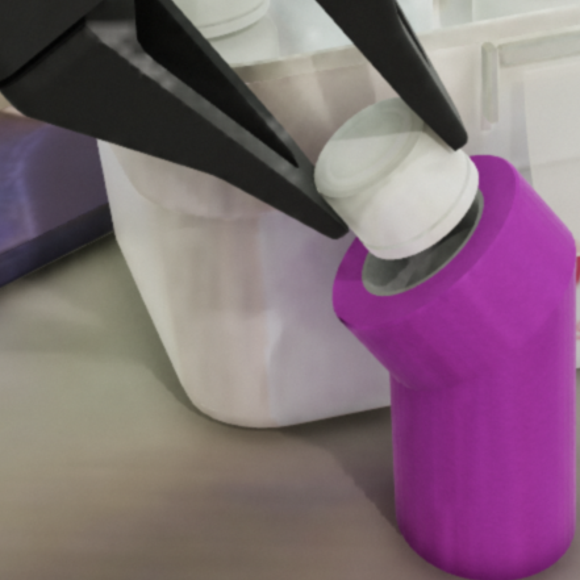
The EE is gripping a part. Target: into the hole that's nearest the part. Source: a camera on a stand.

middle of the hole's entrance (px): [421, 238]
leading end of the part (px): [420, 206]
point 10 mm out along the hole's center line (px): [390, 204]
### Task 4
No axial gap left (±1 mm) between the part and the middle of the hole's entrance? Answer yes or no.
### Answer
no
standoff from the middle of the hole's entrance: 6.5 mm
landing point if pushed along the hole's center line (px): [440, 228]
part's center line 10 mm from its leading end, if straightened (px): [388, 171]
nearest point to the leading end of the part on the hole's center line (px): [401, 216]
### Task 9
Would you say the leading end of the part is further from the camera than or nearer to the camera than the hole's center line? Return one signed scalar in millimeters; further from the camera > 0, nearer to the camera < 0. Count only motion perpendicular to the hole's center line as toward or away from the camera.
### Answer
-2.2
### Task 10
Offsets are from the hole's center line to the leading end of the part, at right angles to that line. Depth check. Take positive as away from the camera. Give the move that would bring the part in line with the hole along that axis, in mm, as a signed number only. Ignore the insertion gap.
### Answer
+2.2
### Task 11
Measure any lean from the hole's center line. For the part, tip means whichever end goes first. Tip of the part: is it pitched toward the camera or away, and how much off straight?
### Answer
Away, 6°
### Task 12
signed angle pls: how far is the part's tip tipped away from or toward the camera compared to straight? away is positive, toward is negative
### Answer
+6°
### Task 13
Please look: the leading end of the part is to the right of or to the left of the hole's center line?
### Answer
right
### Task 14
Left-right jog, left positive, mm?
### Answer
4.0 mm
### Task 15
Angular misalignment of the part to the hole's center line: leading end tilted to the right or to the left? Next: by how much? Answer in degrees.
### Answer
1° left
